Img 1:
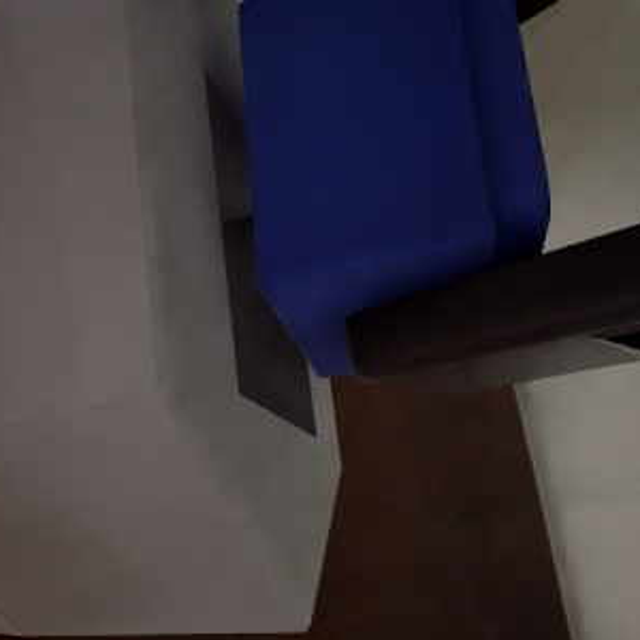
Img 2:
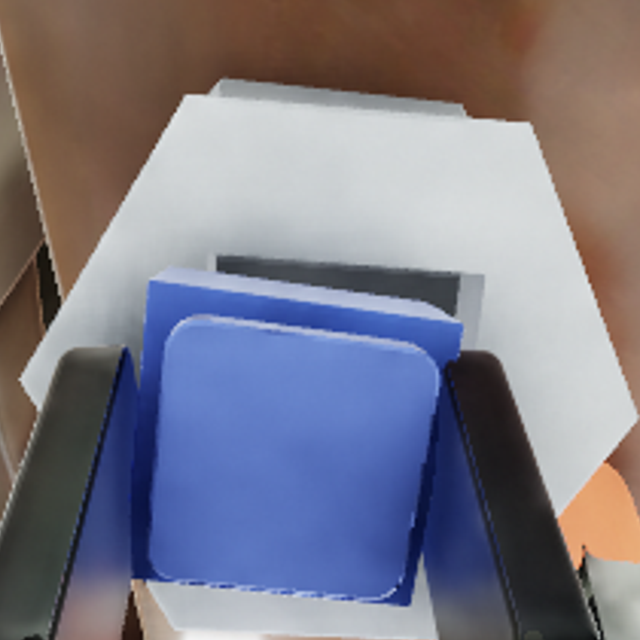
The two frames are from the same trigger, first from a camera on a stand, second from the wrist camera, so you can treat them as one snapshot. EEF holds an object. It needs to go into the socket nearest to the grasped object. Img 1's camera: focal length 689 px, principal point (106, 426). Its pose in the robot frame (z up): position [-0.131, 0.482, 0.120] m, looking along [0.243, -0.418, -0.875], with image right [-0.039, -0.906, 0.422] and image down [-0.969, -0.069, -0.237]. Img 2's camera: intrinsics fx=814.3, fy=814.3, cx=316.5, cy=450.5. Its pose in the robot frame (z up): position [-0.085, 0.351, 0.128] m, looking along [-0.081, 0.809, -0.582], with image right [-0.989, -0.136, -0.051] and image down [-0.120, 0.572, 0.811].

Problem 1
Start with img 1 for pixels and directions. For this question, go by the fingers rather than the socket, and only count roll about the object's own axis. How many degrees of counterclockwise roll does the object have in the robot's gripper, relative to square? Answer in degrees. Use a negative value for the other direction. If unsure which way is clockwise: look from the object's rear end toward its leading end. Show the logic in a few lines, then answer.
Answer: Across its leading end, its midline runs from (272, 97) to (293, 341)
Square in the fingers, that would run from (269, 89) to (296, 345)
So it's rolled about 6° clockwise
So: -6
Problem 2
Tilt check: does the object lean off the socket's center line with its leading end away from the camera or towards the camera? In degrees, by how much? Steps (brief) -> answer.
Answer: If it were straight, the object would be seen about 80° from end-on
It's seen about 81° from end-on
Its rear end leans 81 - 80 = 1° away from the camera, so its leading end points towards the camera
So: towards, 1°
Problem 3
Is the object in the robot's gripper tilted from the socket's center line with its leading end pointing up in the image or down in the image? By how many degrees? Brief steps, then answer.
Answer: Leading end at (282, 214)
20 mm back along its center line: (476, 165)
If it were straight, that would be at (475, 158)
The difference has a component of 7.4 px down in the image
At about 9.97 px/mm, that's 7.4 / 9.97 = 0.7 mm
Its rear end leans asin(0.7 / 20) = 2° that way, so its leading end points up in the image
So: up, 2°
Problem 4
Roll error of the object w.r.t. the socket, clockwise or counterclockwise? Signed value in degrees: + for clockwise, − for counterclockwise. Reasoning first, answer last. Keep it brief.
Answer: Across its leading end, its midline runs from (272, 97) to (293, 341)
Matched to the socket, that would run from (270, 92) to (295, 344)
So it's rolled about 4° clockwise
So: 4
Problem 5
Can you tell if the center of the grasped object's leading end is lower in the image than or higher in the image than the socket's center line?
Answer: higher
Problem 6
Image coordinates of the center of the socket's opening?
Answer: (268, 277)
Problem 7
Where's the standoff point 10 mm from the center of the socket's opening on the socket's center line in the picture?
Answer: (357, 255)
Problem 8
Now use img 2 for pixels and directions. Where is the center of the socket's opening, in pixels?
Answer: (336, 400)
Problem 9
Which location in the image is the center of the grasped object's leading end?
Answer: (283, 411)
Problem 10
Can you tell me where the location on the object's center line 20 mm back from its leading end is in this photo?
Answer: (289, 457)
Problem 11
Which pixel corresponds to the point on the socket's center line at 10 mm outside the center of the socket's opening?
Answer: (341, 422)
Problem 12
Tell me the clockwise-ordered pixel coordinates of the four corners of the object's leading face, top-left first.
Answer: (168, 265), (428, 302), (385, 541), (145, 515)
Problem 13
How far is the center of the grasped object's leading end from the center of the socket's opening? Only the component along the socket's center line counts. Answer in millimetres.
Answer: 2.8 mm
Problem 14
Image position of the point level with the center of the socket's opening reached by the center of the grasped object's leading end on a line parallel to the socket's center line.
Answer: (283, 405)
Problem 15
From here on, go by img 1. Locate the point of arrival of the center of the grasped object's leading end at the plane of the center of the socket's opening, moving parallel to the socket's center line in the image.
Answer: (259, 220)
